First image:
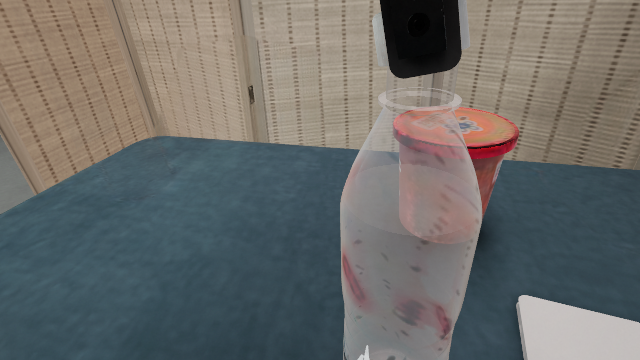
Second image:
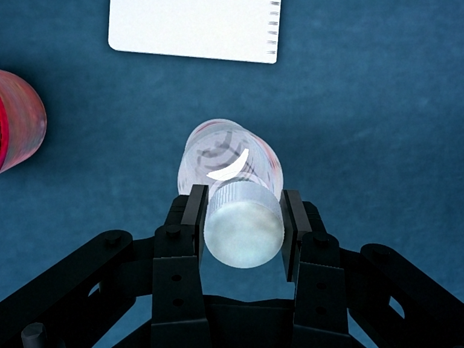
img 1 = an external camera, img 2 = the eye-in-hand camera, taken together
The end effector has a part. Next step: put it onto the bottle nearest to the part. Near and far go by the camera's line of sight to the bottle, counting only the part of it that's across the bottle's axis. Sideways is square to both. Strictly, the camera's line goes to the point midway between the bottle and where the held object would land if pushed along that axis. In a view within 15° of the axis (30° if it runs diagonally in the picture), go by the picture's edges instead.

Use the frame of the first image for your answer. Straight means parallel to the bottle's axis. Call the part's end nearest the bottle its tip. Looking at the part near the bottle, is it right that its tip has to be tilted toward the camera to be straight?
No
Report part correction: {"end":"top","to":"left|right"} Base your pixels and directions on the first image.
{"end":"top","to":"right"}
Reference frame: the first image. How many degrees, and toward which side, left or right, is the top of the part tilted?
12 degrees, left
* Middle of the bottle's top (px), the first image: (419, 96)
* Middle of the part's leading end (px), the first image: (422, 56)
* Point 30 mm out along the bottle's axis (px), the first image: (427, 12)
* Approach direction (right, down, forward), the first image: [0.04, 0.87, 0.49]
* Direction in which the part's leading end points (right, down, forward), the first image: [0.22, 0.92, 0.34]
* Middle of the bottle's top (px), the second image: (239, 205)
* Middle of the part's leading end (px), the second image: (243, 214)
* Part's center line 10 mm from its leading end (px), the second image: (243, 226)
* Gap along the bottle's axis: 0.0153 m
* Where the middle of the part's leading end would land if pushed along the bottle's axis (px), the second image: (240, 205)
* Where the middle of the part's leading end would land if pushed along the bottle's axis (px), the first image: (418, 96)
